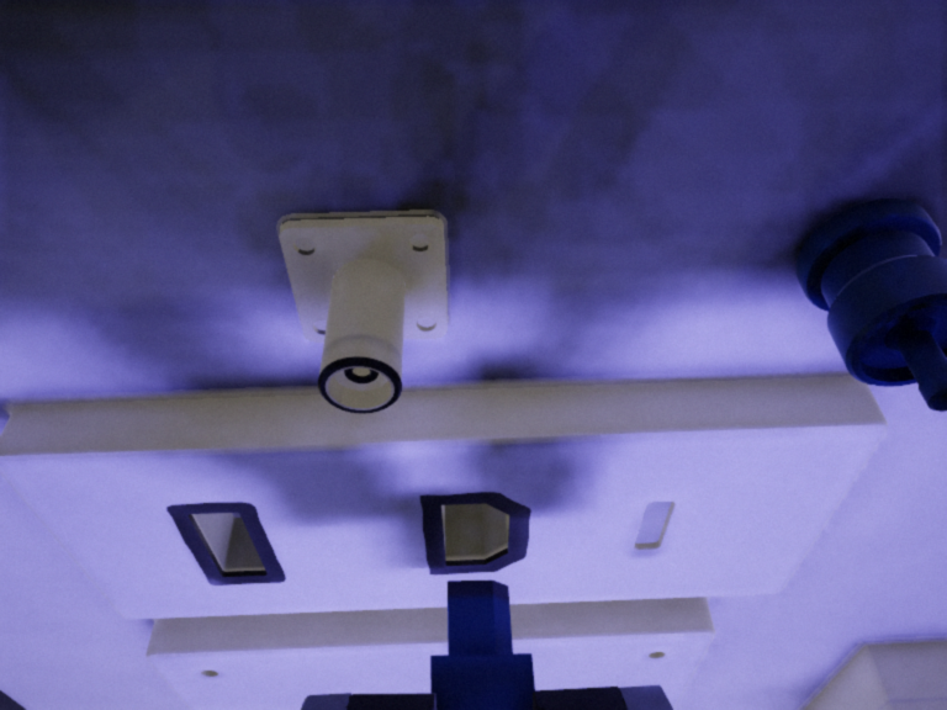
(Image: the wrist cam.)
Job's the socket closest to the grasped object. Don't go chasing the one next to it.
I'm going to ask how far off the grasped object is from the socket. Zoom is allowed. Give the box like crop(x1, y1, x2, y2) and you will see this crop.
crop(310, 420, 600, 710)
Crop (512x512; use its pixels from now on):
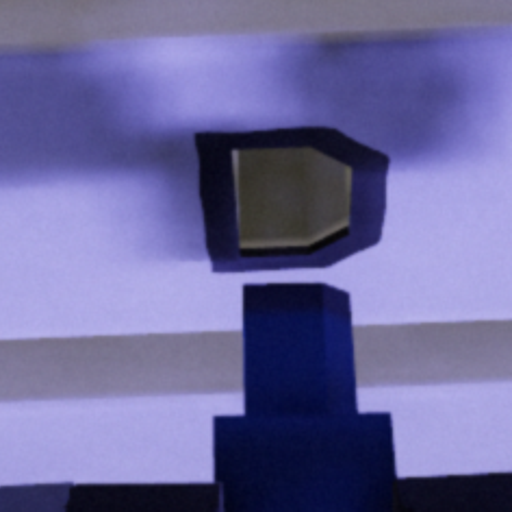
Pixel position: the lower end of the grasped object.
(298, 324)
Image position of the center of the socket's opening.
(293, 205)
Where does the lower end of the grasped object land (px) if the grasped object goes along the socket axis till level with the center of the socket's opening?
(292, 203)
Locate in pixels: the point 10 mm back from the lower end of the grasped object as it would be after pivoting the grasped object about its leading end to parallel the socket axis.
(303, 452)
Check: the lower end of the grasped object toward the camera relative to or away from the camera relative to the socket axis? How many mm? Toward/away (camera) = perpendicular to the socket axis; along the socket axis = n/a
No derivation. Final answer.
Toward, 0.2 mm
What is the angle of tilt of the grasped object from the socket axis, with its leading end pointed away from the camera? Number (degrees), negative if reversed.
-2.9
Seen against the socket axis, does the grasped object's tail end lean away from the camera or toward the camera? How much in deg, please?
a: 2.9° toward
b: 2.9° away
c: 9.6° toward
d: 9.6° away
b
